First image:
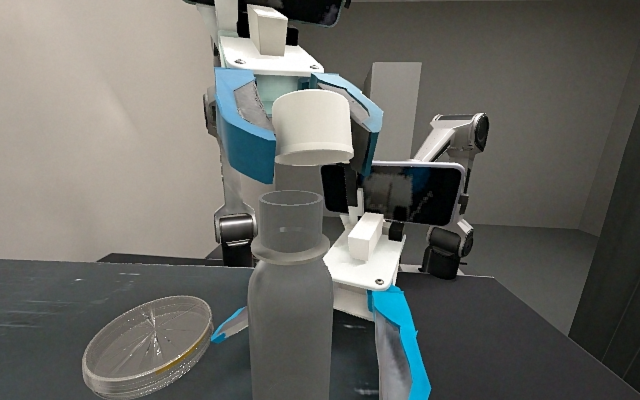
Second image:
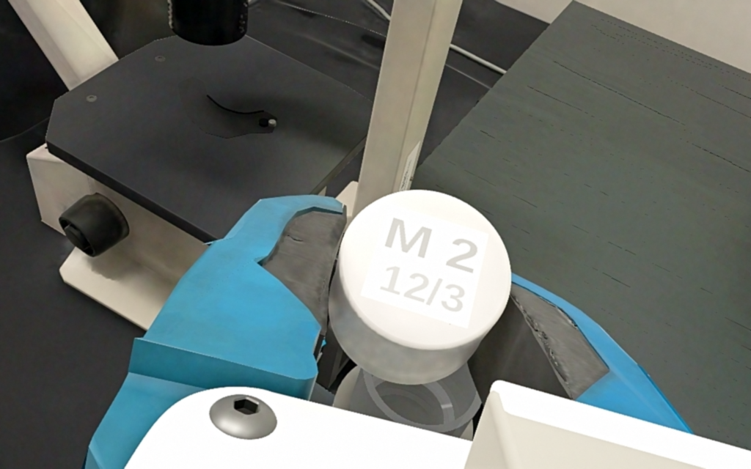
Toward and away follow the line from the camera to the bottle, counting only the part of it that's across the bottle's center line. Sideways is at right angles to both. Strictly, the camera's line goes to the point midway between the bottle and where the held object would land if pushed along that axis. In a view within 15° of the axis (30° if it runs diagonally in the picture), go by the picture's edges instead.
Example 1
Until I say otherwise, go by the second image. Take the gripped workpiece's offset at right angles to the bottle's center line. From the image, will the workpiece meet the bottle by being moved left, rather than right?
No
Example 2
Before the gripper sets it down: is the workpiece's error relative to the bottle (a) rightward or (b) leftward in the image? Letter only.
b
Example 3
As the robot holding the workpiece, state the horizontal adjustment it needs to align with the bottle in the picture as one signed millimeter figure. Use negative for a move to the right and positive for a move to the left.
-11 mm
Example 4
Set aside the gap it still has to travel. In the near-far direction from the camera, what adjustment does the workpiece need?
Move it nearer the camera.
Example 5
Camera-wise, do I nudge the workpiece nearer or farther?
nearer
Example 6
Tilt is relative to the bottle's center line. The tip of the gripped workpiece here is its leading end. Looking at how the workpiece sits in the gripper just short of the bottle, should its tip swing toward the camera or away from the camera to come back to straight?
Its tip should swing 16° toward the camera.
